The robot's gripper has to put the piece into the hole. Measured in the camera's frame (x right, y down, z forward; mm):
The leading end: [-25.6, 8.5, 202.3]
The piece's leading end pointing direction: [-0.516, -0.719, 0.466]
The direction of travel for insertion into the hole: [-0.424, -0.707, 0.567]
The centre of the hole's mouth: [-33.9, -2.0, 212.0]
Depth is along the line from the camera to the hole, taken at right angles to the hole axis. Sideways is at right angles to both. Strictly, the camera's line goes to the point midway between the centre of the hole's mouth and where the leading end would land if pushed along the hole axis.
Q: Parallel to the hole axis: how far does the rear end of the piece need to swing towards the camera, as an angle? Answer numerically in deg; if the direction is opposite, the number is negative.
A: +5.9
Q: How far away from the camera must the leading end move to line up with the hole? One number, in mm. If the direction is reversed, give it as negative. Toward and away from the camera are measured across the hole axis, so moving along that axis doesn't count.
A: +1
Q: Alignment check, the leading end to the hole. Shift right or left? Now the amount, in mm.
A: 2 mm left
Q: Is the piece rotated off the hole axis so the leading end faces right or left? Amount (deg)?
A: 5.2° left
